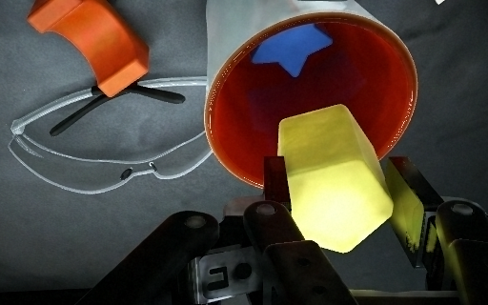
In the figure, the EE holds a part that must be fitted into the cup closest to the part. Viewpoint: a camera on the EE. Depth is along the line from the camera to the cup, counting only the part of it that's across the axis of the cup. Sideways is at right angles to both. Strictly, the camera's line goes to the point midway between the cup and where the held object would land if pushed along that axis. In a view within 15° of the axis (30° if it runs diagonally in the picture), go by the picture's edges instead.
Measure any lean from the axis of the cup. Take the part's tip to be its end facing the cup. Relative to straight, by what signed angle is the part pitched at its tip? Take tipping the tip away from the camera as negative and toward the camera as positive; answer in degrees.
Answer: -11°
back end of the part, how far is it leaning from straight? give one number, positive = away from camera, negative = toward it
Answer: -11°
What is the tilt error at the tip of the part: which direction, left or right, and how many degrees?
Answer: Right, 5°
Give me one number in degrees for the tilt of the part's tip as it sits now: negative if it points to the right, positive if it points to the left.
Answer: -5°
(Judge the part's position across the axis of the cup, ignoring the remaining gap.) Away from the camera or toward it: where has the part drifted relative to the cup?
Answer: Away from it
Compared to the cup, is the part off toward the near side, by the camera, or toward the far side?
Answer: Toward the far side, 7.0 mm.
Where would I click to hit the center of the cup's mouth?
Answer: x=312, y=116
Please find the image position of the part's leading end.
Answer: x=321, y=147
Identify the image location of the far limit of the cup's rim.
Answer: x=338, y=180
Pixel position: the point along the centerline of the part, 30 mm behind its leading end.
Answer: x=330, y=191
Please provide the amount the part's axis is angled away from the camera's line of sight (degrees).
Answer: 32°
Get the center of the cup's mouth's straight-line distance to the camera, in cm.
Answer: 20.3 cm
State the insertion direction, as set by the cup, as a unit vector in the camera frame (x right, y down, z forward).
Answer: [-0.13, -0.63, 0.77]
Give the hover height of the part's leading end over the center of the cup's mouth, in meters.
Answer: 0.0122 m
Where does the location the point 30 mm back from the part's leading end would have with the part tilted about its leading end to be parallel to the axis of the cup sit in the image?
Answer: x=342, y=199
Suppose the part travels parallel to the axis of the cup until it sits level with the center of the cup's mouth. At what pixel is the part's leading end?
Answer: x=314, y=129
